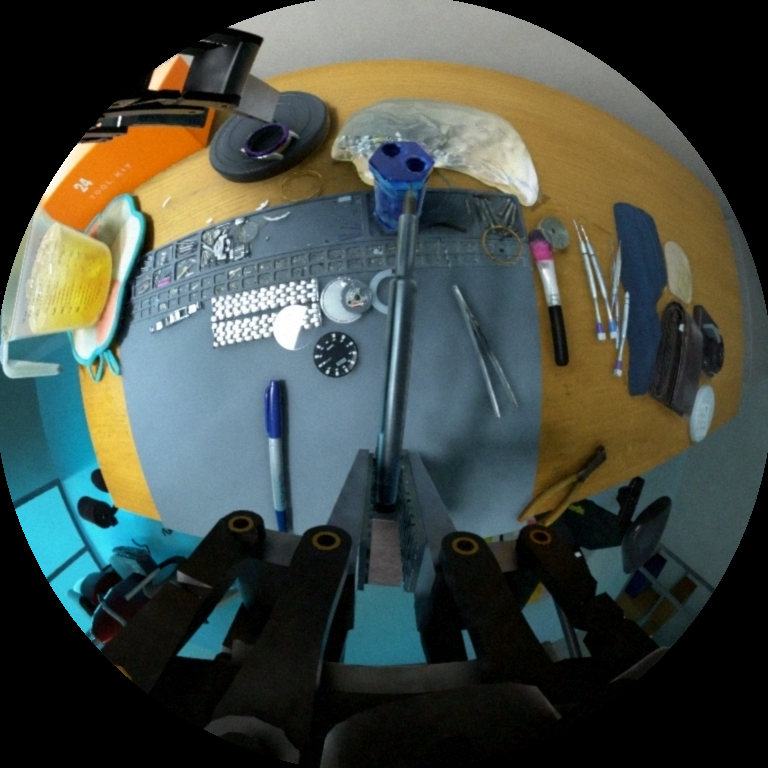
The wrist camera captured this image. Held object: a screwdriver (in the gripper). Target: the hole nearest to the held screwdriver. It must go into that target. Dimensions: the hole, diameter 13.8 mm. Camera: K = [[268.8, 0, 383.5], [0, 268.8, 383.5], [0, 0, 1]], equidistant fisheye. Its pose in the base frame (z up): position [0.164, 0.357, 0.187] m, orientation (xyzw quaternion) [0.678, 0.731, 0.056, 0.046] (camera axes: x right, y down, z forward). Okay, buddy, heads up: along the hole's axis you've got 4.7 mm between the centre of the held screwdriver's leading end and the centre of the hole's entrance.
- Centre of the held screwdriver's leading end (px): [384, 499]
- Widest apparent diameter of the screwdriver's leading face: 24 px
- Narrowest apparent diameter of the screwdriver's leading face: 13 px
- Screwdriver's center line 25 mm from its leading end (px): [389, 451]
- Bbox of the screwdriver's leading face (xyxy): [372, 492, 395, 505]
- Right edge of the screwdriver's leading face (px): [395, 500]

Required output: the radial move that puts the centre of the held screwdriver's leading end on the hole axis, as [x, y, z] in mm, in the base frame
[0.0, 0.2, -1.7]

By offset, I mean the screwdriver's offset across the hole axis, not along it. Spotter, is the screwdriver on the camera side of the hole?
Yes

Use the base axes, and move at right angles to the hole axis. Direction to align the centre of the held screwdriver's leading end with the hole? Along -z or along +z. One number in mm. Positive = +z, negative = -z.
-1.7

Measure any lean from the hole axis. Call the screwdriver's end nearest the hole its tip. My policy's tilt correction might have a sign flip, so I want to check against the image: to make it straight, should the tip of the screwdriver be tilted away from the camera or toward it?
The tip should be tilted toward the camera.

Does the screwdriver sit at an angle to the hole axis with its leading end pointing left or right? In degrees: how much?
0 degrees

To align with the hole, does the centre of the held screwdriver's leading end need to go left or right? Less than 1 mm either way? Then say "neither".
neither

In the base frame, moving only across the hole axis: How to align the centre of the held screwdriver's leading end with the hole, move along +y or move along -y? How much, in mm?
0.2 mm +y
